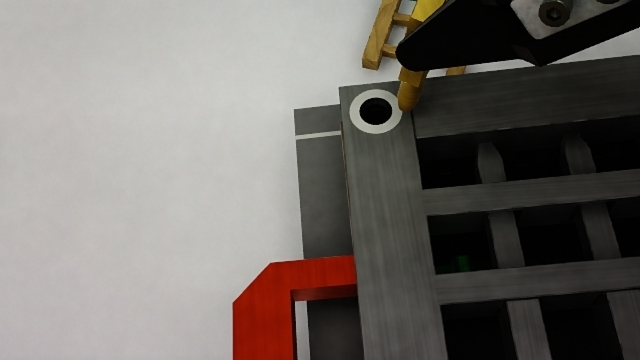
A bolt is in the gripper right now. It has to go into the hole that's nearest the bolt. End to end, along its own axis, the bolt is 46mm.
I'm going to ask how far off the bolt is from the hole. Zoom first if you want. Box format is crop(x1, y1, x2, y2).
crop(320, 40, 470, 190)
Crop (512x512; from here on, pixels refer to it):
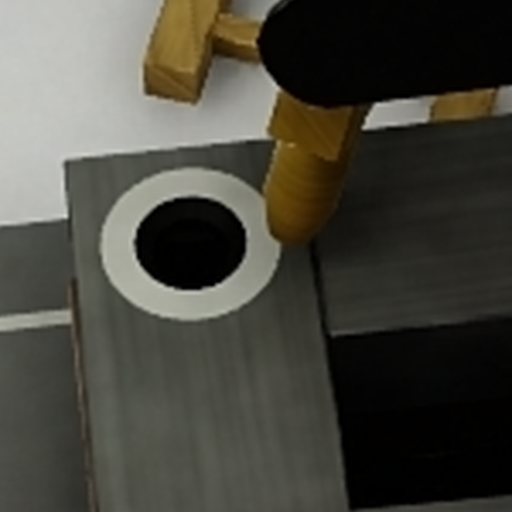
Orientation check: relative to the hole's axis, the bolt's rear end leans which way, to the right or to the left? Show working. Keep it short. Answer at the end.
Leading end at x=289, y=232
10 mm back along its center line: x=317, y=141
If it were straight, that would be at x=291, y=160
The difference has a component of 27.0 px to the right
At about 12.92 px/mm, that's 27.0 / 12.92 = 2.1 mm
Its rear end leans asin(2.1 / 10) = 12° that way, so its leading end points to the left
Final answer: Right
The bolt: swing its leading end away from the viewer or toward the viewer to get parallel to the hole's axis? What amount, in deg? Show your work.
Leading end at x=289, y=232
10 mm back along its center line: x=317, y=141
If it were straight, that would be at x=291, y=160
The difference has a component of 22.5 px away from the viewer
At about 10.53 px/mm, that's 22.5 / 10.53 = 2.1 mm
Its rear end leans asin(2.1 / 10) = 12° that way, so its leading end points toward the viewer
Final answer: Away, 12°
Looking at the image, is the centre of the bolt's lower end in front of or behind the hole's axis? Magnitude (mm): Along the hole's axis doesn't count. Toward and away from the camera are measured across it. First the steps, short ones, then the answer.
Leading end at x=289, y=232, hole at x=190, y=242
Gap along the axis ≈ 3.4 mm
Pushed straight in, it lands at x=288, y=254
Its miss has a component of 13.0 px toward the viewer
Scale that way ≈ 10.12 px/mm
Offset = 13.0 / 10.12 = 1.3 mm
Final answer: In front, 1.3 mm
